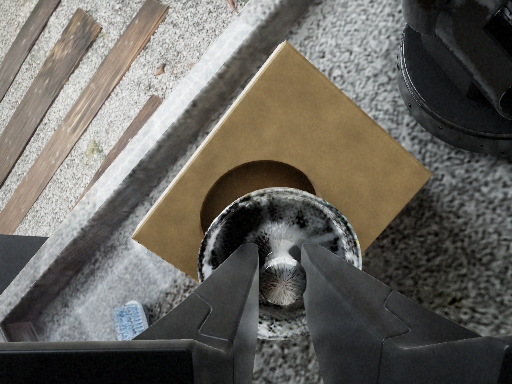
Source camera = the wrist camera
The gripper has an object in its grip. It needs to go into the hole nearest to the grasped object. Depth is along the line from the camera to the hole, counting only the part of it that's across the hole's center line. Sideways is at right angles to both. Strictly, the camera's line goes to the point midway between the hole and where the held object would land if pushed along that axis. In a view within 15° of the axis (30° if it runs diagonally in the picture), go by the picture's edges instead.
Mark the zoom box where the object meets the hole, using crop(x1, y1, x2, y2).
crop(160, 130, 410, 380)
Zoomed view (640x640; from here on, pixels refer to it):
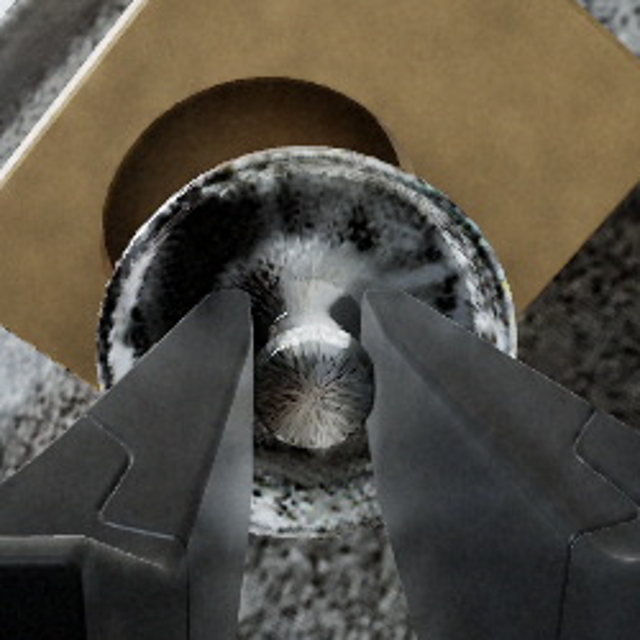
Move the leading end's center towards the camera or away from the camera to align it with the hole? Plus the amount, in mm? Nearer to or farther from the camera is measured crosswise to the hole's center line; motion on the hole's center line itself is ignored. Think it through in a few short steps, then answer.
Leading end at (301, 325), hole at (265, 238)
Gap along the axis ≈ 30.0 mm
Pushed straight in, it lands at (267, 239)
Its miss has a component of 1.7 px away from the camera
Scale that way ≈ 6.6 px/mm
Offset = 1.7 / 6.6 = 0.3 mm
So: Towards, 0.3 mm
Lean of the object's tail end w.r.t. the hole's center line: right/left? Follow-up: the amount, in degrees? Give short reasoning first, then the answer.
Leading end at (301, 325)
10 mm back along its center line: (308, 364)
If it were straight, that would be at (317, 364)
The difference has a component of 7.9 px left
At about 9.62 px/mm, that's 7.9 / 9.62 = 0.8 mm
Its tail end leans asin(0.8 / 10) = 5° that way, so its leading end points right
So: Left, 5°
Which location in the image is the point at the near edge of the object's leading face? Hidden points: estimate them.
(234, 155)
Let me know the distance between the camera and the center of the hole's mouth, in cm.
14.3 cm
